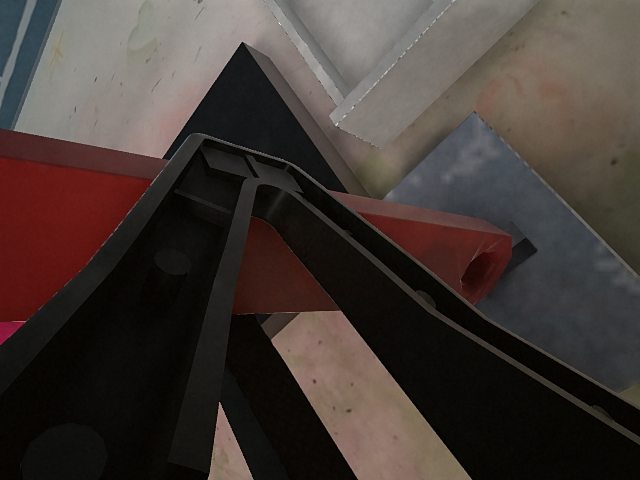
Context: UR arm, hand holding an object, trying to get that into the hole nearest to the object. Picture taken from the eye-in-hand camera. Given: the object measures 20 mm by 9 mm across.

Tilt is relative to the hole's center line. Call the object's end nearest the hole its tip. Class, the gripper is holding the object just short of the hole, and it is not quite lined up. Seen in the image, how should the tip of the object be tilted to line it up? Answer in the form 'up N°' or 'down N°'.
down 2°
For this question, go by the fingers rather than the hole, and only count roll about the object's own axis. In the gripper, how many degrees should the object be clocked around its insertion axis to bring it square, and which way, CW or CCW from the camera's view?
15° CW
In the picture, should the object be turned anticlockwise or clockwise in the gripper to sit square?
clockwise
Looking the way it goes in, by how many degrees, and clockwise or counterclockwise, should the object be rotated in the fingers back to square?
It should be rotated 15° clockwise back to square.
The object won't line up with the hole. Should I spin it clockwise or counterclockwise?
Spin it 20° clockwise.
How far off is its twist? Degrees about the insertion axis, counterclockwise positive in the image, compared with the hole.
+20
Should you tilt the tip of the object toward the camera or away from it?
away
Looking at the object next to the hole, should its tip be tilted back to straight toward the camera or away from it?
Its tip should be tilted back away from the camera.
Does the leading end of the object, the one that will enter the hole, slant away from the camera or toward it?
toward
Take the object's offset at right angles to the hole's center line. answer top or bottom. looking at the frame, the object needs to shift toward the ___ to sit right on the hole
top
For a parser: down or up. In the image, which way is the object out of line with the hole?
down
